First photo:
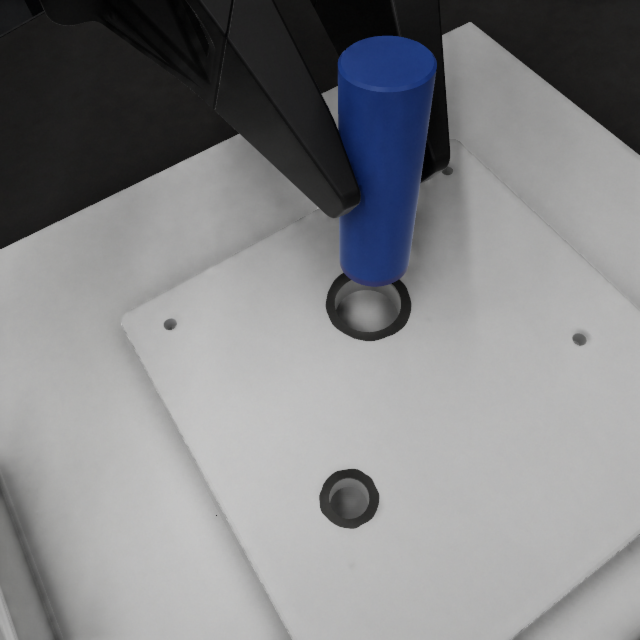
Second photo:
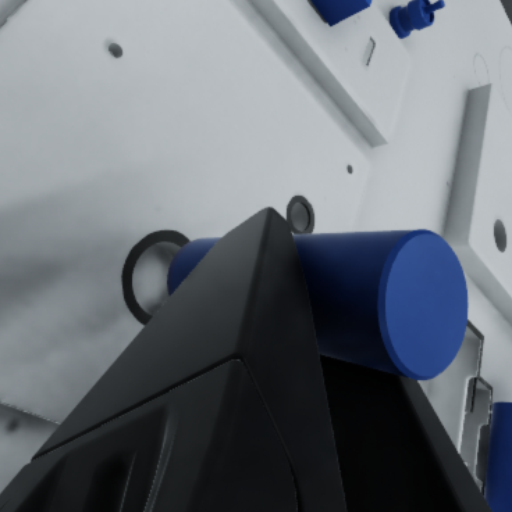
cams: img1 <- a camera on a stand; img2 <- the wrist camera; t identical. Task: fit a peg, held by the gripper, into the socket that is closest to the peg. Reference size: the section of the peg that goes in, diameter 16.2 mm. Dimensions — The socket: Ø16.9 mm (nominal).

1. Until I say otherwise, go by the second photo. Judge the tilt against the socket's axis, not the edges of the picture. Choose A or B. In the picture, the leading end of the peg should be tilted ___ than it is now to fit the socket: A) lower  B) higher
A
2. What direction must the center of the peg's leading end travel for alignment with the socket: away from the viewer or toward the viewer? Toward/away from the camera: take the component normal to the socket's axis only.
Away
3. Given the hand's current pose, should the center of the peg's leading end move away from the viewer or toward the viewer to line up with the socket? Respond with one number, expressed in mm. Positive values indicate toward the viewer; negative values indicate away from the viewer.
-1.8
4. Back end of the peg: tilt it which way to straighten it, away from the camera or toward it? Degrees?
Away from the camera, 7°
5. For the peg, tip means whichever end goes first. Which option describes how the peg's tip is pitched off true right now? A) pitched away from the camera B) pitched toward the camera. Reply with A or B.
A
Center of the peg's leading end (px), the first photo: [374, 260]
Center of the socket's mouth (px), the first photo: [367, 302]
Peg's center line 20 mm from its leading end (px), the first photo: [378, 196]
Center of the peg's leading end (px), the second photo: [204, 279]
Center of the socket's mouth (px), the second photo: [166, 279]
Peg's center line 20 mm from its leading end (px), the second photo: [265, 285]
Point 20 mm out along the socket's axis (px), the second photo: [221, 279]
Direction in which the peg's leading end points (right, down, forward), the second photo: [-0.59, 0.09, 0.81]
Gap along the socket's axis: 16.8 mm
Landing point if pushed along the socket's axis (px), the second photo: [159, 279]
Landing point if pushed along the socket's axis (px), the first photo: [371, 297]
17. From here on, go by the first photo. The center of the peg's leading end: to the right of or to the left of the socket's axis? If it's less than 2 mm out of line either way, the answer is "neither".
neither
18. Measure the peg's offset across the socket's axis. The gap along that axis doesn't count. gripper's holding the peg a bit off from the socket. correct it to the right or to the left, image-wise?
to the left
